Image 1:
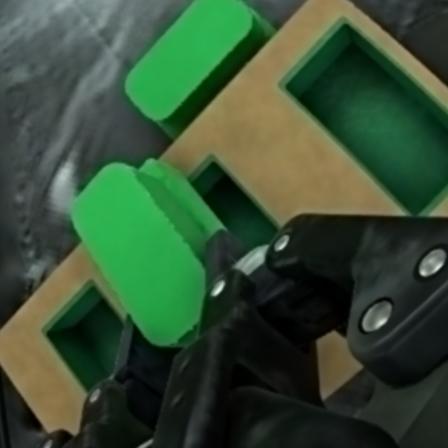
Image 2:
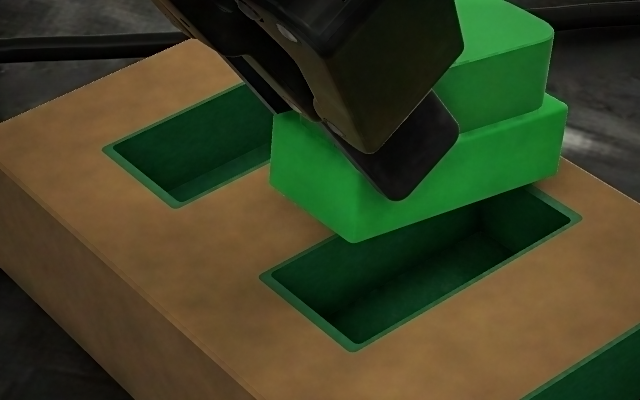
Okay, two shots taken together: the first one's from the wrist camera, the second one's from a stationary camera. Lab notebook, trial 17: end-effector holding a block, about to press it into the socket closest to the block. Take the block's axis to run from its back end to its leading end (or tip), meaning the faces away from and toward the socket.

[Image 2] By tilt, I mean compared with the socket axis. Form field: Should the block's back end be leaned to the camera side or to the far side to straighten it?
The back end should be leaned 7° to the camera side.
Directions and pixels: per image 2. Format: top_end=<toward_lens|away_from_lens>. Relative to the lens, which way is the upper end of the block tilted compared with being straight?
top_end=away_from_lens
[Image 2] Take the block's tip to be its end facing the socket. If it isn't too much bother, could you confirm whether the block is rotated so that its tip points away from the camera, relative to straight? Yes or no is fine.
No
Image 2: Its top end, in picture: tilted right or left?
right
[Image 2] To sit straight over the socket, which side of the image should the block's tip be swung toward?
Right
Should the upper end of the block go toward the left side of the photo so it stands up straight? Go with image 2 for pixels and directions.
Yes
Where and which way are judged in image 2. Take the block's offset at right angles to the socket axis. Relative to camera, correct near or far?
Near
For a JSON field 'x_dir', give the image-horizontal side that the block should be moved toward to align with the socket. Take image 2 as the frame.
right
